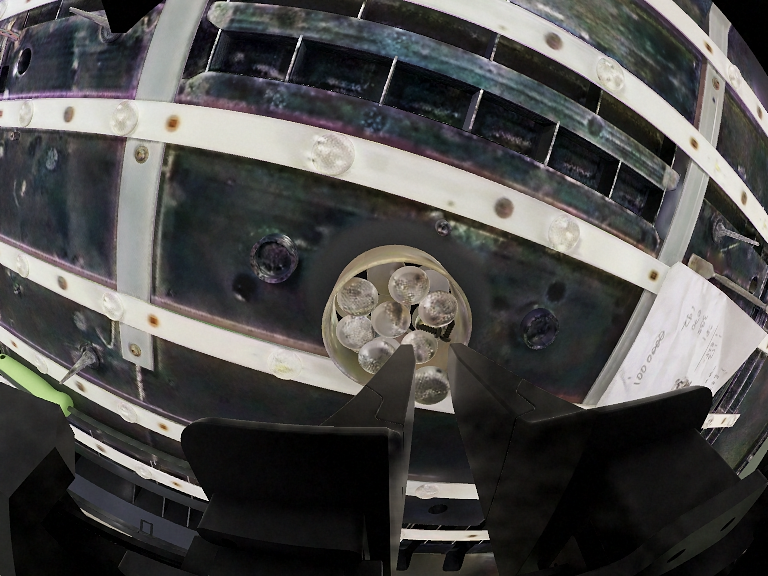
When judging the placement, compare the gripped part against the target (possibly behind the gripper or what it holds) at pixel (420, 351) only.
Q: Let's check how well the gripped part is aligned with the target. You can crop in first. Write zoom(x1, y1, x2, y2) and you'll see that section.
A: zoom(380, 330, 490, 440)
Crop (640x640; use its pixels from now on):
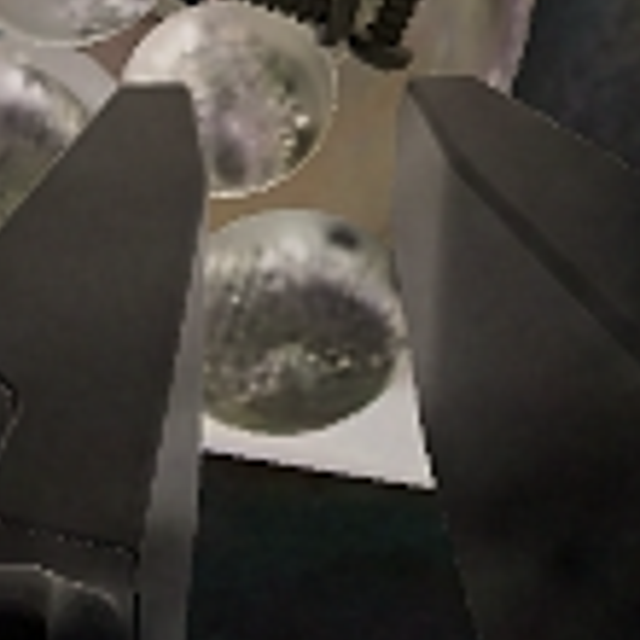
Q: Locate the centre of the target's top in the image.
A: (233, 125)
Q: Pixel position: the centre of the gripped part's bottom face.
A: (285, 317)
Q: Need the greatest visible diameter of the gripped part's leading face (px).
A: 262
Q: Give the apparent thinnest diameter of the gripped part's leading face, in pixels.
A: 212
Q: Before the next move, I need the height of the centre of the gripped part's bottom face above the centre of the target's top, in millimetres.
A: 22
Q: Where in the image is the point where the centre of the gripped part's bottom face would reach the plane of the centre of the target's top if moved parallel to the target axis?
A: (240, 127)
